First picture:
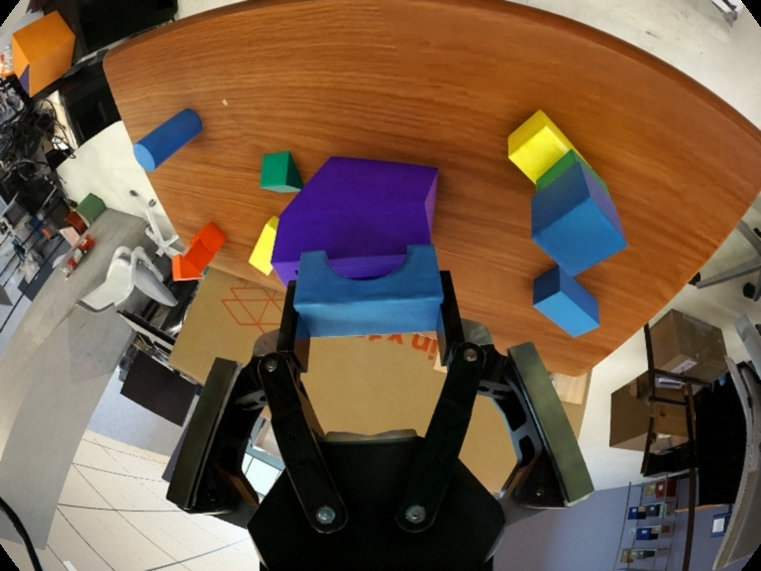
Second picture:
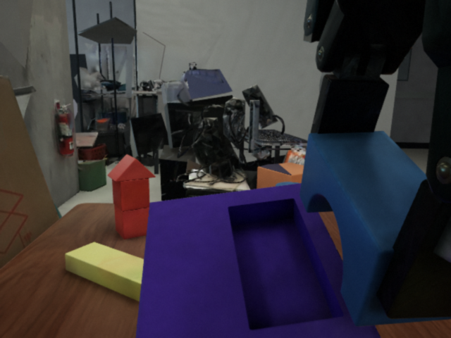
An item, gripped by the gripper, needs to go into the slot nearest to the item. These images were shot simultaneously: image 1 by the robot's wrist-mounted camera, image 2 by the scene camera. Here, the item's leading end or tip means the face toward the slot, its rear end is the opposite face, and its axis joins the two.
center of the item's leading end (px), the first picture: [369, 266]
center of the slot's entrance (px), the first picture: [353, 281]
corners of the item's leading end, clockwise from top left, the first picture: [300, 251], [434, 242], [430, 281], [314, 287]
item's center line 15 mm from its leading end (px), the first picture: [369, 292]
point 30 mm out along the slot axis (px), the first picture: [353, 329]
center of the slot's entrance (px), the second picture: [275, 251]
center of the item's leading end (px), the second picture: [362, 246]
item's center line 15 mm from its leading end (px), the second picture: [372, 212]
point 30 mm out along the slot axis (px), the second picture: [275, 189]
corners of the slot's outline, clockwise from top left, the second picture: [227, 206], [293, 198], [344, 316], [249, 330]
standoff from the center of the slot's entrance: 9.6 mm
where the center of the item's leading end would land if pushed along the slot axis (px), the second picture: [358, 265]
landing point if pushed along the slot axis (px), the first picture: [369, 250]
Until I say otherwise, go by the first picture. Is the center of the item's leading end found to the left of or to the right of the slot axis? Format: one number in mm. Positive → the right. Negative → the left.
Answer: 8.3
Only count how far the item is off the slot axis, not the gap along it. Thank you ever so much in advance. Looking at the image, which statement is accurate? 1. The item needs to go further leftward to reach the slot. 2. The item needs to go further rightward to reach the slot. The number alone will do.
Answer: 1
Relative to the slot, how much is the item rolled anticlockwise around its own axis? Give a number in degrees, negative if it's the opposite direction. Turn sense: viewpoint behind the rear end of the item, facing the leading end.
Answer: -1
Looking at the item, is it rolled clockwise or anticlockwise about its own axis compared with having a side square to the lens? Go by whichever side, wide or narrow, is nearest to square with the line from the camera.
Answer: anticlockwise
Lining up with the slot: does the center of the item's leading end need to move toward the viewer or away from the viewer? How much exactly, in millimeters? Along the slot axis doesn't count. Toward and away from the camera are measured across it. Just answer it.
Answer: 28.9 mm away
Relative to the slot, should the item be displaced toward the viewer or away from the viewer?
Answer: Away from the viewer
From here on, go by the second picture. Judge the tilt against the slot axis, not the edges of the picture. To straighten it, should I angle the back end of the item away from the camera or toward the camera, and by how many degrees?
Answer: Toward the camera, 2 degrees
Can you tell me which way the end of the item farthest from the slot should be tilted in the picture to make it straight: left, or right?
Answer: Left
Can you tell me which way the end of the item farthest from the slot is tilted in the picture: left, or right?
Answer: Right
